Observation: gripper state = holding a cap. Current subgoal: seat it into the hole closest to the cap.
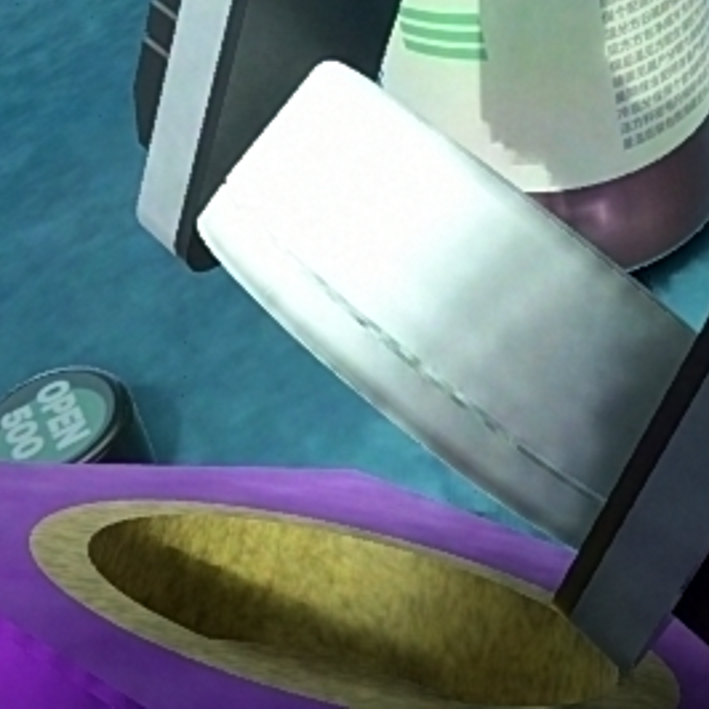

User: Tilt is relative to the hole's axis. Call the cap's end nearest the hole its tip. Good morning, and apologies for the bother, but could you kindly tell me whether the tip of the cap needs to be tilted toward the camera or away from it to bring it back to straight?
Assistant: Toward
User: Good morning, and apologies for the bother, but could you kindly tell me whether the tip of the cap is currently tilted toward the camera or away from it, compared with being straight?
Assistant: Away
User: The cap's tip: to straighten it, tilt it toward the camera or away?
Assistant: Toward, by 2°.
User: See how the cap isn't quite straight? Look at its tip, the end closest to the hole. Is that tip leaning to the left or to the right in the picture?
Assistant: Left
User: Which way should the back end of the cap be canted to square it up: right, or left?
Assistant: It should be canted left.
